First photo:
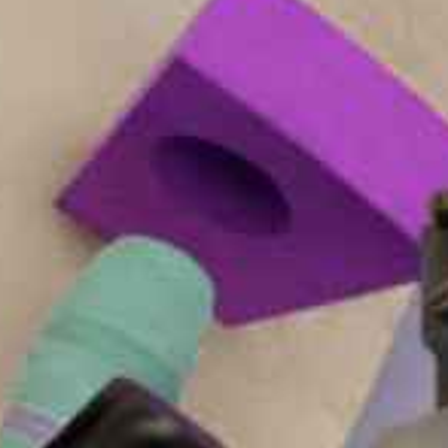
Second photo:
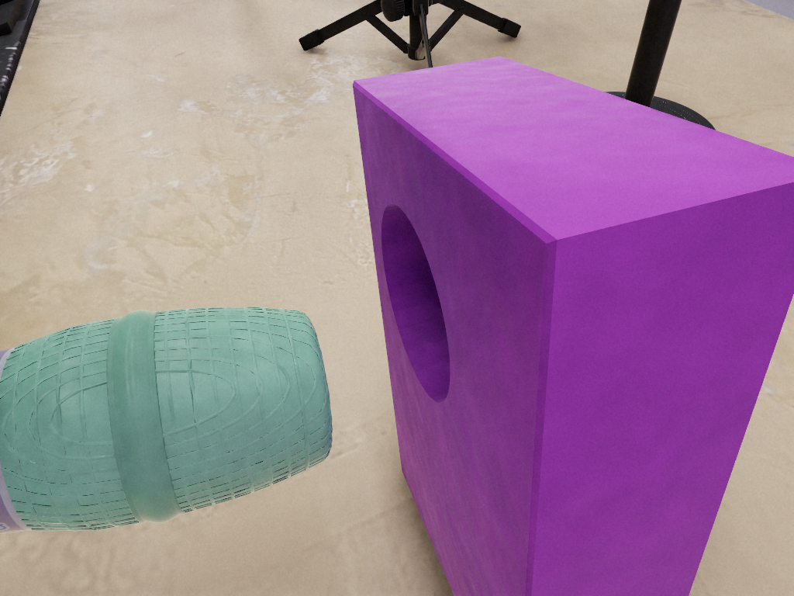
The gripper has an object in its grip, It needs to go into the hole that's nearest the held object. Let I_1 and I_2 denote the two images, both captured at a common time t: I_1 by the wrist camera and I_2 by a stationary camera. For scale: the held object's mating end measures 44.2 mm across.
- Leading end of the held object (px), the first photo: (165, 266)
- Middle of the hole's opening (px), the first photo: (218, 188)
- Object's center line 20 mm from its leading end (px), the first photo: (135, 319)
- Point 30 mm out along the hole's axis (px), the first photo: (170, 269)
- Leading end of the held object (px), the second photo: (321, 382)
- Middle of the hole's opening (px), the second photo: (411, 303)
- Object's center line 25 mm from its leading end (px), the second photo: (213, 402)
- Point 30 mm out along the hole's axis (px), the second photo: (286, 335)
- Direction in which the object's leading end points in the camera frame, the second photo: [0.95, -0.14, 0.28]
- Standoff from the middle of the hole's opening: 24.6 mm
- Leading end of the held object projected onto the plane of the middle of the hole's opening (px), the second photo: (417, 356)
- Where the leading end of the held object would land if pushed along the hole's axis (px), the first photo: (202, 204)
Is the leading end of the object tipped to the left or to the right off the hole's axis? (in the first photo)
Left
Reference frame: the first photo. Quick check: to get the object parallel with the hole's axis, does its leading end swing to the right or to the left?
Right
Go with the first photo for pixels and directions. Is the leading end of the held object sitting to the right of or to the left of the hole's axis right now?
Left
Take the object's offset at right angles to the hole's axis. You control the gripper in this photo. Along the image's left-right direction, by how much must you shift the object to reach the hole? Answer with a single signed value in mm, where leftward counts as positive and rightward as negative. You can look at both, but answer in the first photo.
-1.9 mm
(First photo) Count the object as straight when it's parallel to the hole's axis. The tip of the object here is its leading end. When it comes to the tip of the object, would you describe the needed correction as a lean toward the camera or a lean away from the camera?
Toward
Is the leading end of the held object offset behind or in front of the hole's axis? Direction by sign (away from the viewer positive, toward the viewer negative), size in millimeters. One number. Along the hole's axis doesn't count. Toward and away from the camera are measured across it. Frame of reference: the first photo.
+14.8
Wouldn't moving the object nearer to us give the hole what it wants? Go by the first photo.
Yes
